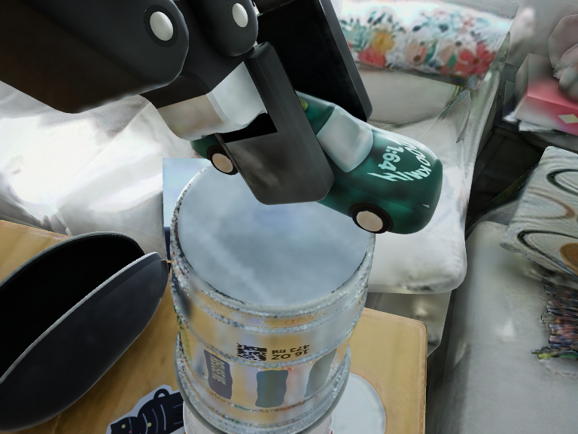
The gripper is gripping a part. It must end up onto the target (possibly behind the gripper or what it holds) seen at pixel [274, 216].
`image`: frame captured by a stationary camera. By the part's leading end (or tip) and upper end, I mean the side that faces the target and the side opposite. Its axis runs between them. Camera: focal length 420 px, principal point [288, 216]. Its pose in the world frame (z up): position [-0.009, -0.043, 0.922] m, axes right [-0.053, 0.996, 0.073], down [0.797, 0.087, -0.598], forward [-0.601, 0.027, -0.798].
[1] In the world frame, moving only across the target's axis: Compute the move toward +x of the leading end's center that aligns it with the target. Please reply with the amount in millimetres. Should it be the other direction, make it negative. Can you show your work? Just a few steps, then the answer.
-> Move to the right ≈ -8.7 mm, along [0.04, 1.00, 0.00]
Move away from the viewer ≈ -4.0 mm, along [-1.00, 0.04, 0.00]
x: -8.7 × 0.04 + -4.0 × -1.0 = 3.7 mm
So: 3.7
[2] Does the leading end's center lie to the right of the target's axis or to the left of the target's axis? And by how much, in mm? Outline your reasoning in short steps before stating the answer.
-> Leading end at [309, 169], target at [274, 216]
Gap along the axis ≈ 19.5 mm
Pushed straight on, it lands at [302, 210]
Its miss has a component of 26.8 px to the right
Scale that way ≈ 3.09 px/mm
Offset = 26.8 / 3.09 = 8.7 mm
So: Right, 8.7 mm
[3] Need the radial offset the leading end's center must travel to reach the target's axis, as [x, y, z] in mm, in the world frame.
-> [3.6, -8.8, 0.0]
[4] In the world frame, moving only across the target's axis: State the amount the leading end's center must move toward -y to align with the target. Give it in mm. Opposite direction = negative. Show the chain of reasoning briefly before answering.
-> Move to the right ≈ -8.7 mm, along [0.04, 1.00, 0.00]
Move away from the viewer ≈ -4.0 mm, along [-1.00, 0.04, 0.00]
y: -8.7 × 1.0 + -4.0 × 0.04 = -8.9 mm
So: 8.9
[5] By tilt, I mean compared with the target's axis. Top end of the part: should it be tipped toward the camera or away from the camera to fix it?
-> toward
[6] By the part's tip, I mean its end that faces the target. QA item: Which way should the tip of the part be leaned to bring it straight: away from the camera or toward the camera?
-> The tip should be leaned 2° away from the camera.
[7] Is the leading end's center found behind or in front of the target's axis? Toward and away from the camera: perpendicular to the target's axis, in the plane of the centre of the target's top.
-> Behind
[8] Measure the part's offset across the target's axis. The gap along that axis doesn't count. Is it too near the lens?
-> No
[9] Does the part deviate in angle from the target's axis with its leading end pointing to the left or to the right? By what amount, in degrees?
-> Right, 1°
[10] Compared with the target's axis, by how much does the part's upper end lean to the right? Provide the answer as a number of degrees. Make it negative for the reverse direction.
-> -1
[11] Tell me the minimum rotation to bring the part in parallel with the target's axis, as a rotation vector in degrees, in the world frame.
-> [-1, 2, 0]
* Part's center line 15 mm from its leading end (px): [314, 128]
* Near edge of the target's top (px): [260, 311]
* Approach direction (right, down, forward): [-0.07, 0.60, 0.80]
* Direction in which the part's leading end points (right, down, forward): [-0.06, 0.62, 0.78]
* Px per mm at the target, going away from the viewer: 2.5
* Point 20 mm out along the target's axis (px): [277, 174]
